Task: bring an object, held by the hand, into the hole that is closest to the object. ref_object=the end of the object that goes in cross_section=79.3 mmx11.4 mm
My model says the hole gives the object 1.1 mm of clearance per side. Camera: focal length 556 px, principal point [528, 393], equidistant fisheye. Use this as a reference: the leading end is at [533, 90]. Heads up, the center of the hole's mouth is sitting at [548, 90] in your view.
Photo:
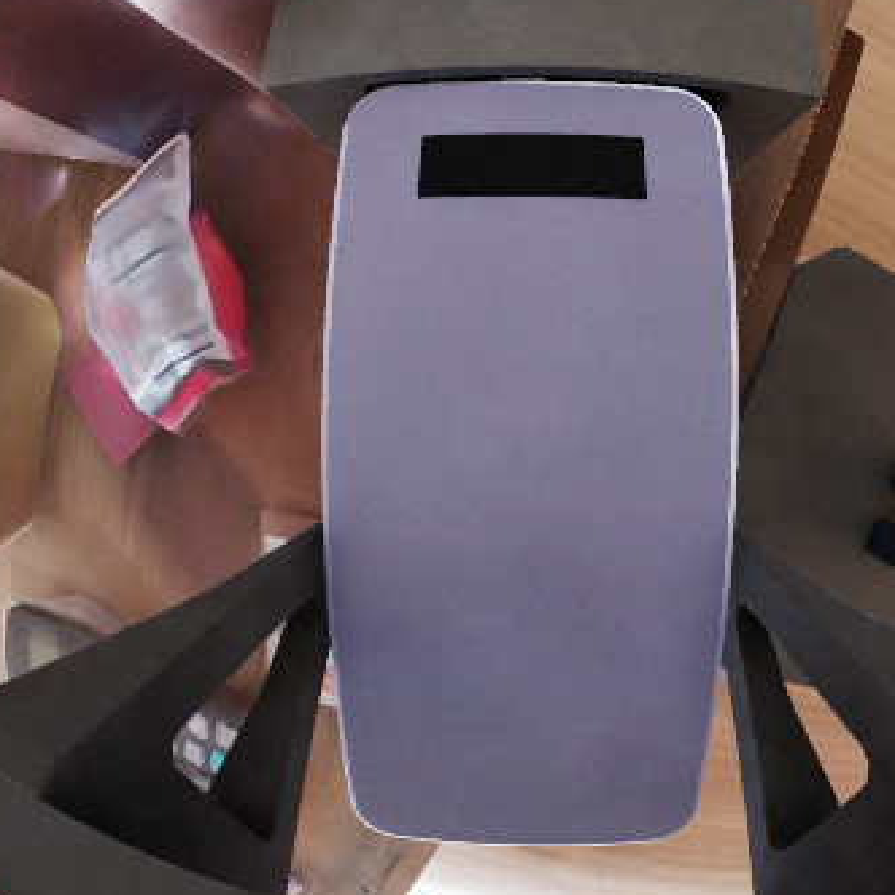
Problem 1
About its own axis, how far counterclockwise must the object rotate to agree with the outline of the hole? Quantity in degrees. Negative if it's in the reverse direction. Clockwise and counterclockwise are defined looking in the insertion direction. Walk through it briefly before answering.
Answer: Across its leading end, its midline runs from [376, 96] to [690, 98]
Matched to the hole, that would run from [377, 97] to [690, 98]
So it's rolled about 0°
So: 0
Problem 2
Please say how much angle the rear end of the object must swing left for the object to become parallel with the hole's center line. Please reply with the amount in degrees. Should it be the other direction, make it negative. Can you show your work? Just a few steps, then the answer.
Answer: Leading end at [533, 90]
50 mm back along its center line: [530, 316]
If it were straight, that would be at [528, 319]
The difference has a component of 2.2 px right
At about 5.14 px/mm, that's 2.2 / 5.14 = 0.4 mm
Its rear end leans asin(0.4 / 50) = 0° that way
So: 0
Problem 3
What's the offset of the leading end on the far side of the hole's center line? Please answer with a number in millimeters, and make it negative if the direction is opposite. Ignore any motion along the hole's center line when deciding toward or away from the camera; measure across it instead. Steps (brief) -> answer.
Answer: Leading end at [533, 90], hole at [548, 90]
Gap along the axis ≈ 1.8 mm
Pushed straight in, it lands at [533, 82]
Its miss has a component of 7.1 px toward the camera
Scale that way ≈ 2.02 px/mm
Offset = 7.1 / 2.02 = 3.5 mm
So: -3.5
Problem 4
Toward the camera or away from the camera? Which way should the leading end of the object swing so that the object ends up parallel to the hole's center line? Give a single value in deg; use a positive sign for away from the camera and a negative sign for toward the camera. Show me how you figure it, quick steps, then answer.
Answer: If it were straight, the object would be seen about 63° from end-on
It's seen about 57° from end-on
Its rear end leans 63 - 57 = 6° toward the camera, so its leading end points away from the camera
So: -6
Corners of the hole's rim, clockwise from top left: [359, 83], [736, 91], [718, 115], [376, 108]
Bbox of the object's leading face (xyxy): [370, 84, 696, 110]
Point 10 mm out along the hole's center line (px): [547, 130]
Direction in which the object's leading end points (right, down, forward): [0.01, -1.00, 0.03]
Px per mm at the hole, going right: 4.6
